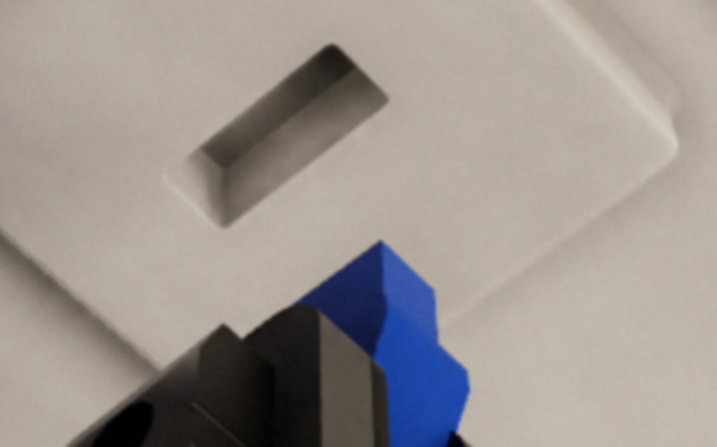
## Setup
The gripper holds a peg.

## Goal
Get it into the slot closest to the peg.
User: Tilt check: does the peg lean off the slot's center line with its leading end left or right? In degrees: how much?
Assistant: 1° right
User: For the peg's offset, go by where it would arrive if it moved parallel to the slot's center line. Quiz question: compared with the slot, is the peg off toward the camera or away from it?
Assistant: Away from it
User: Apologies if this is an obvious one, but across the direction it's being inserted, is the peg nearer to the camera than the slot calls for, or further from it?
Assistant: further
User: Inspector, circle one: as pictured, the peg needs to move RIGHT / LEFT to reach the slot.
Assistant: Left
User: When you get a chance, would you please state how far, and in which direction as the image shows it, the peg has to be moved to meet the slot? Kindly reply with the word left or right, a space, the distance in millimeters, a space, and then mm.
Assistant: left 3 mm
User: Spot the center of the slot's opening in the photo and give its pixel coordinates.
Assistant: [275, 139]
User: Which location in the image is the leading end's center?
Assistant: [316, 331]
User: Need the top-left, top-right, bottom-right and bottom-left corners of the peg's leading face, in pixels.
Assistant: [201, 370], [381, 239], [435, 291], [256, 418]
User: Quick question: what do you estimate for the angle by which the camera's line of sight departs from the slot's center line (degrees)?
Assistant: 30
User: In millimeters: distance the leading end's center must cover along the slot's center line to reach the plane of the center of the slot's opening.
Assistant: 26 mm
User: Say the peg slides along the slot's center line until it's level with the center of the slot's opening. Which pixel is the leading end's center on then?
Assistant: [312, 159]
